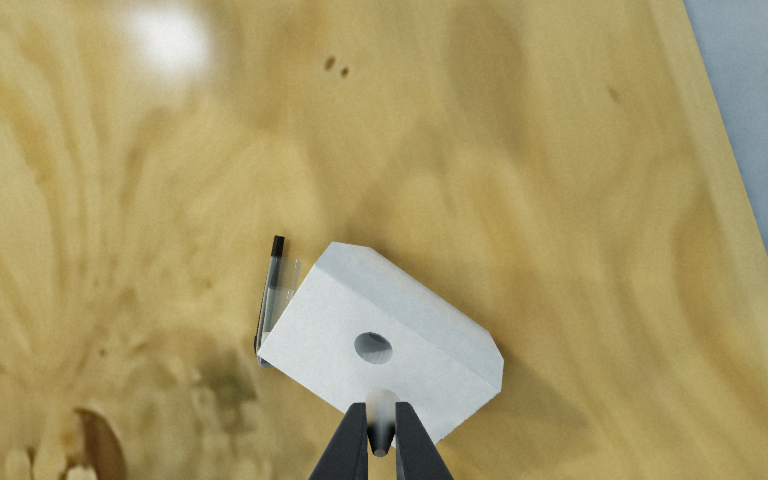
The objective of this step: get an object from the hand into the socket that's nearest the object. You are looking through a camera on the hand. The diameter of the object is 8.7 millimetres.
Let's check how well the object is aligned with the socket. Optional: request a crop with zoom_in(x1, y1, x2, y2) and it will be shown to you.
zoom_in(320, 300, 500, 480)
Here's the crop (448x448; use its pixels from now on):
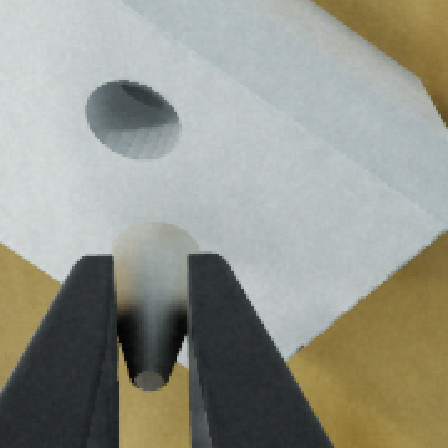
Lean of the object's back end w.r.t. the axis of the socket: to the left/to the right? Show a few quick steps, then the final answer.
Leading end at (155, 257)
10 mm back along its center line: (151, 339)
If it were straight, that would be at (123, 341)
The difference has a component of 24.6 px to the right
At about 11.45 px/mm, that's 24.6 / 11.45 = 2.1 mm
Its back end leans asin(2.1 / 10) = 12° that way, so its leading end points to the left
So: right
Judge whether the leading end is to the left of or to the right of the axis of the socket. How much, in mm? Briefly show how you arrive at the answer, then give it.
Leading end at (155, 257), socket at (132, 121)
Gap along the axis ≈ 13.1 mm
Pushed straight in, it lands at (190, 164)
Its miss has a component of 69.9 px to the right
Scale that way ≈ 9.6 px/mm
Offset = 69.9 / 9.6 = 7.3 mm
So: right, 7.3 mm
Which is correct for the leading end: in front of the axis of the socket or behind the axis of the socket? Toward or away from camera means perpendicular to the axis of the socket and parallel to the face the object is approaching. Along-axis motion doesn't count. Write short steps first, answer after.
Leading end at (155, 257), socket at (132, 121)
Gap along the axis ≈ 13.1 mm
Pushed straight in, it lands at (190, 164)
Its miss has a component of 16.5 px away from the viewer
Scale that way ≈ 6.97 px/mm
Offset = 16.5 / 6.97 = 2.4 mm
So: behind
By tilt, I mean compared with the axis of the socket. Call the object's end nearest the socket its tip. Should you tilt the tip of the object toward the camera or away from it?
toward
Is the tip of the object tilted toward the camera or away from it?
away
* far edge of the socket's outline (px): (119, 155)
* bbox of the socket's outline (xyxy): [85, 80, 181, 160]
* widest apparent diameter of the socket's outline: 101 px
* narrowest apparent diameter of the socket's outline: 74 px
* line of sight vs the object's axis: 43 deg
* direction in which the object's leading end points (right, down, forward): [0.03, -0.41, 0.91]
